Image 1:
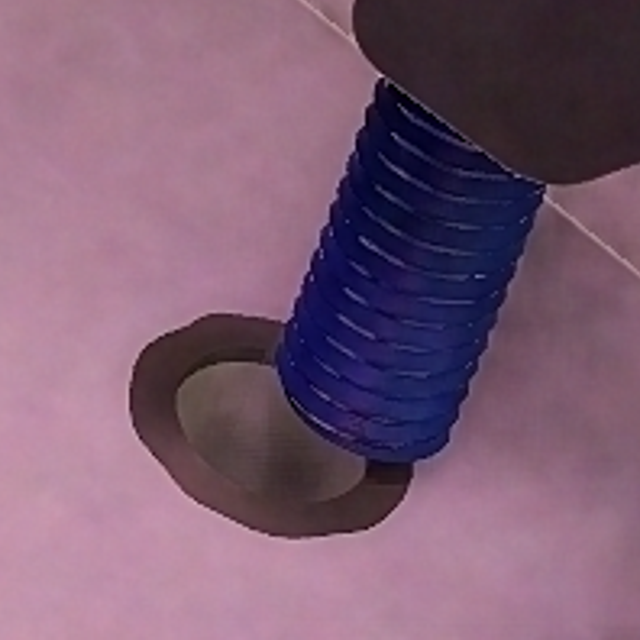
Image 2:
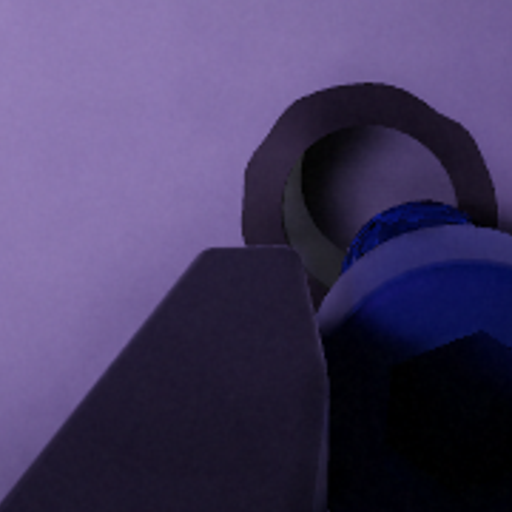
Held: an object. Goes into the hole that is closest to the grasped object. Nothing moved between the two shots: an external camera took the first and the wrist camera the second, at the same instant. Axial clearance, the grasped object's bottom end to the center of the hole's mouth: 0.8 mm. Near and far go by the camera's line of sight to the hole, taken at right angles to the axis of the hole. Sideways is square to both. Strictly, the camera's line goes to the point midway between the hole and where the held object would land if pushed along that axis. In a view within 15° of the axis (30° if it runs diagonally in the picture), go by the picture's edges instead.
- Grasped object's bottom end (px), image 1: (360, 399)
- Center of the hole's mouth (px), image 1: (273, 423)
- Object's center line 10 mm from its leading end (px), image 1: (430, 219)
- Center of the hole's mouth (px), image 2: (368, 213)
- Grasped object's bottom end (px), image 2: (423, 282)
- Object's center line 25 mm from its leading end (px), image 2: (457, 408)
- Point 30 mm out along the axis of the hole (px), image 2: (307, 360)
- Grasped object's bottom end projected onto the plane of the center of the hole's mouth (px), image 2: (424, 279)
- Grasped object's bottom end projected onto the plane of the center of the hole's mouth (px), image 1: (355, 411)
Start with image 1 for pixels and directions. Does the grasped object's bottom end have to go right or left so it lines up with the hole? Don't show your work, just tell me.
Left
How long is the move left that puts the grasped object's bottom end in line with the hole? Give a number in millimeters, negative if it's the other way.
3.1
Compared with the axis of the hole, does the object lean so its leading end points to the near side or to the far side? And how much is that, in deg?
Near side, 6 degrees
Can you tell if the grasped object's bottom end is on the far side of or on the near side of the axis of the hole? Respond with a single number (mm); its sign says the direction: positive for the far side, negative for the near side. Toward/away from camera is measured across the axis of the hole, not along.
2.8
